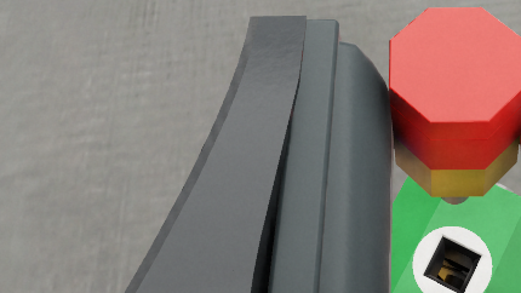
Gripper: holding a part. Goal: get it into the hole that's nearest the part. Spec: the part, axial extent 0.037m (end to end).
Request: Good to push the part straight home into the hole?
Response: No. Shift the part 4 mm toward the viewer. Then push it straight in.
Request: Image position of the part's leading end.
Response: [454, 194]
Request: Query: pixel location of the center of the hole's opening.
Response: [452, 264]
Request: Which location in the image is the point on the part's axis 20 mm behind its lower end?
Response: [455, 130]
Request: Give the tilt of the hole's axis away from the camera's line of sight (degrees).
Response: 19°
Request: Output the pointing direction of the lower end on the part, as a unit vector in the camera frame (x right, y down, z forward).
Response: [0.04, 0.63, 0.77]
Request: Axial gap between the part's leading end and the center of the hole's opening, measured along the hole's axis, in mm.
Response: 20 mm
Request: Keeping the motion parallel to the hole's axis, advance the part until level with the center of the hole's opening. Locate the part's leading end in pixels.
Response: [454, 243]
